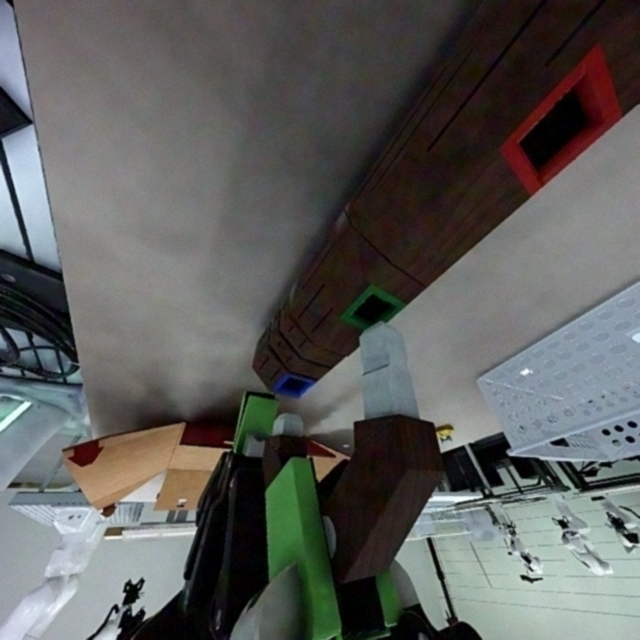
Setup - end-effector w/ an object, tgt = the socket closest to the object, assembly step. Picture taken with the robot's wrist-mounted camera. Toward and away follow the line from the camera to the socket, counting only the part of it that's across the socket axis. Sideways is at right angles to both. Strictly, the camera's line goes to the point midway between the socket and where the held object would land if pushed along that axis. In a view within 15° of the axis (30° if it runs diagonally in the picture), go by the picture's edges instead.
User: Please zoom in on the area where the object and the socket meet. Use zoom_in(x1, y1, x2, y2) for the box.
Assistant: zoom_in(250, 260, 480, 490)
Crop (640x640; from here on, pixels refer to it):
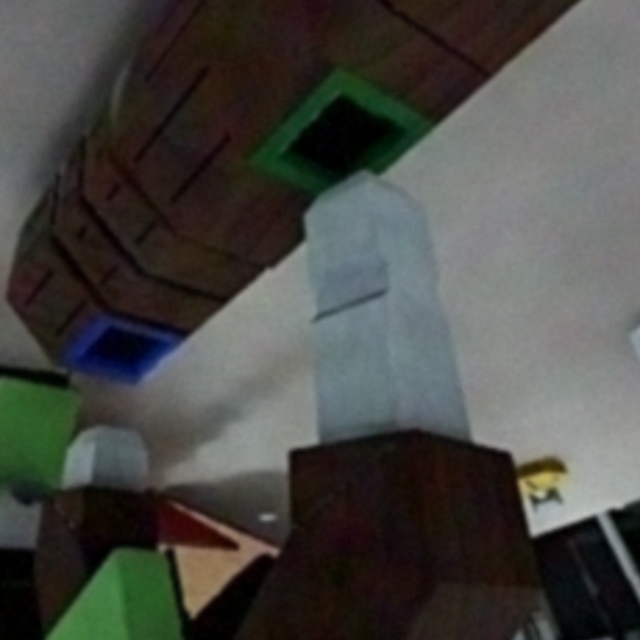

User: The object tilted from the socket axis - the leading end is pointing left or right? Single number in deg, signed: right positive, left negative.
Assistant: 11

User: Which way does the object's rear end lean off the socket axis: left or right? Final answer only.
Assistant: Left

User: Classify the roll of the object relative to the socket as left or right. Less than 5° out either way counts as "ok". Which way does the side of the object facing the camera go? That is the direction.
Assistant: ok

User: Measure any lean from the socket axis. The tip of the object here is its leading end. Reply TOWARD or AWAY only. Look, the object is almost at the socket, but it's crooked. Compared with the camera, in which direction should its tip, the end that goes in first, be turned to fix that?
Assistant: AWAY

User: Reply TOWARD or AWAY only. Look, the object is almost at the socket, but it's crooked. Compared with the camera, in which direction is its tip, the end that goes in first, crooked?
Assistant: TOWARD

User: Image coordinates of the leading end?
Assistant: (361, 192)

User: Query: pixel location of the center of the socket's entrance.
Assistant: (341, 144)

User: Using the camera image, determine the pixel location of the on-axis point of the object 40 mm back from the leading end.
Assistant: (403, 512)

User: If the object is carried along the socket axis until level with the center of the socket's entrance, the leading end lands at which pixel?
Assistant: (343, 143)
